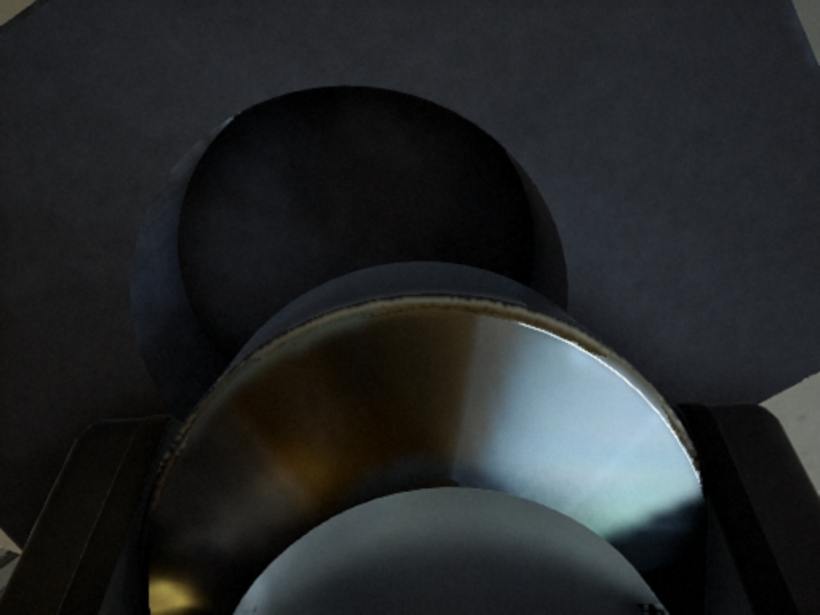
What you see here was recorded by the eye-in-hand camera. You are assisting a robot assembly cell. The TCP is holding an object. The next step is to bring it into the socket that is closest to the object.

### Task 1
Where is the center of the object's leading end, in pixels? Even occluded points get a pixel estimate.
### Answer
(419, 473)

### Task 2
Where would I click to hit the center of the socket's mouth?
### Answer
(351, 310)

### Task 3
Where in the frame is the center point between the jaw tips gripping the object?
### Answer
(427, 489)

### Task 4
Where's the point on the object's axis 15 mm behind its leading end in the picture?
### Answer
(431, 557)

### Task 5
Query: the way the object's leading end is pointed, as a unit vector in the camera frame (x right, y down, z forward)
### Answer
[-0.04, -0.16, 0.99]

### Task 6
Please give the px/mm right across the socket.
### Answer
11.8

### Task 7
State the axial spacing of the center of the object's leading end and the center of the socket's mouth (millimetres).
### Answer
5.5

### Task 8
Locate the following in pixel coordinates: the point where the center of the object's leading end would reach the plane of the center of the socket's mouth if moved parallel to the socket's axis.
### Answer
(417, 441)

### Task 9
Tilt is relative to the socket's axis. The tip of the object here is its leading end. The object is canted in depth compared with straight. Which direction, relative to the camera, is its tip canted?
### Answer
Away from the camera

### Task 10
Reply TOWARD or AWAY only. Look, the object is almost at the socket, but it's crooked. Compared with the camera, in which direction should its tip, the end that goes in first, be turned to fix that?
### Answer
TOWARD

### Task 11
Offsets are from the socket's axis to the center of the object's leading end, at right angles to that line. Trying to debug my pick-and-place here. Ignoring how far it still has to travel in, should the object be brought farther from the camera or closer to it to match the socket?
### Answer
Closer

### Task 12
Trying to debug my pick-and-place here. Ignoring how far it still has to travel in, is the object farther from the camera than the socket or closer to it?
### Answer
Farther

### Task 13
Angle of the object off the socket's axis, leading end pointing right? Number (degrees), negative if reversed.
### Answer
0
